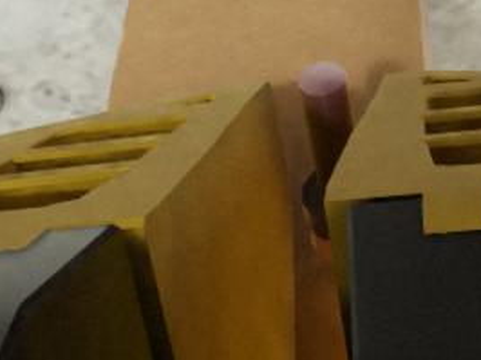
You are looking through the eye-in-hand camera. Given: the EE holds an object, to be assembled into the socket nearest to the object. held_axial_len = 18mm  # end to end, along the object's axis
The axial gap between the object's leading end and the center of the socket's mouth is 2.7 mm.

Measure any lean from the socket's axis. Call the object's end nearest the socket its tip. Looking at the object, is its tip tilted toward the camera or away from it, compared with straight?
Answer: away
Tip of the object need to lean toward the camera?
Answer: Yes
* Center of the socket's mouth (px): (356, 228)
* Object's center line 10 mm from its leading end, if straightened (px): (331, 138)
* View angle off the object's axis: 41°
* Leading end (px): (346, 210)
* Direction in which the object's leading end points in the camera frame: [0.14, 0.76, 0.63]
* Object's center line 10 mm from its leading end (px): (332, 141)
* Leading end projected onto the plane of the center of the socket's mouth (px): (350, 229)
